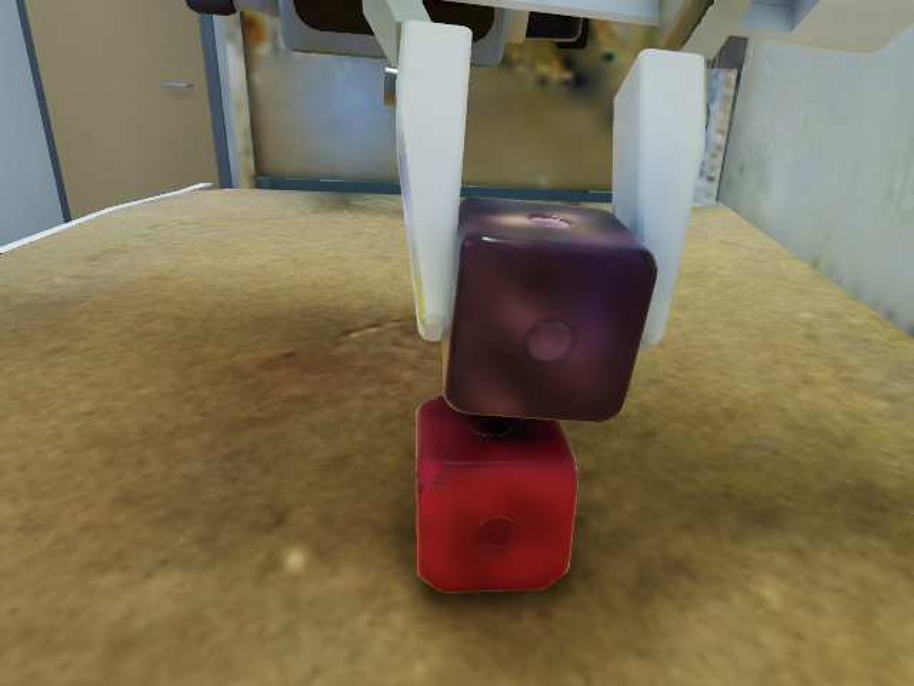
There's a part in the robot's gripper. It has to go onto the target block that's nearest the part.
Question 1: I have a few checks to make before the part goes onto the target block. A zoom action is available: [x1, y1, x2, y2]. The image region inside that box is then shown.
[290, 200, 670, 580]
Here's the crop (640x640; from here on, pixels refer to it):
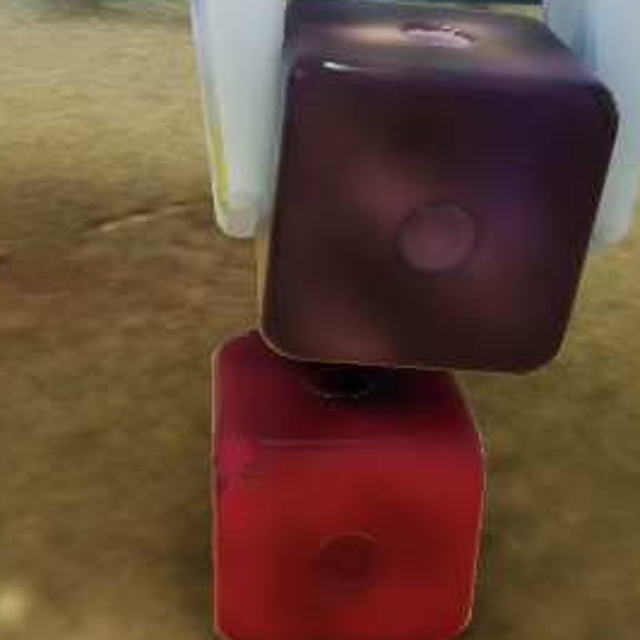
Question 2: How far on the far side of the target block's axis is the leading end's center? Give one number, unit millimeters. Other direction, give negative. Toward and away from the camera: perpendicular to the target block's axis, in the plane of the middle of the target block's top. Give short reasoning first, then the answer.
Leading end at (391,303), target block at (339,378)
Gap along the axis ≈ 9.2 mm
Pushed straight on, it lands at (387,365)
Its miss has a component of 15.3 px to the far side
Scale that way ≈ 3.75 px/mm
Offset = 15.3 / 3.75 = 4.1 mm
Final answer: +4.1
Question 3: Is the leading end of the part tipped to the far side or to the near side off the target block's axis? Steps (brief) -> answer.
If it were straight, the part would be seen about 64° from end-on
It's seen about 62° from end-on
Its upper end leans 64 - 62 = 2° to the near side, so its leading end points to the far side
Final answer: far side
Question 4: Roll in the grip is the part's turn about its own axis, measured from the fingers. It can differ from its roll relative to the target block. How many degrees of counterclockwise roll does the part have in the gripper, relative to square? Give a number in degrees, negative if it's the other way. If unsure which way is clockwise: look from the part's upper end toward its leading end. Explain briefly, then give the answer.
Across its leading end, its midline runs from (259,293) to (521,313)
Square in the fingers, that would run from (259,292) to (522,314)
So it's rolled about 1° counterclockwise
Final answer: +1
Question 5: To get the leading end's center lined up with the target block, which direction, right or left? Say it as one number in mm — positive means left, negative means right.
+6.3
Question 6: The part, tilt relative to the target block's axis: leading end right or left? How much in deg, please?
5° left
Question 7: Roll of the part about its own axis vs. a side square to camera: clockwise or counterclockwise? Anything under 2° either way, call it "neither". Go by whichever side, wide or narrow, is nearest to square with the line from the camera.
counterclockwise
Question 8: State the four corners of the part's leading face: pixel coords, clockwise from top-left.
(257,235), (494,254), (556,386), (261,365)
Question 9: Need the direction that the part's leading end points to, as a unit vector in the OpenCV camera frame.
[-0.11, 0.90, 0.43]
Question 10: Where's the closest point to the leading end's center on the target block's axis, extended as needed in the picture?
(341,314)
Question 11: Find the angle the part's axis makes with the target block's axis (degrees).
6
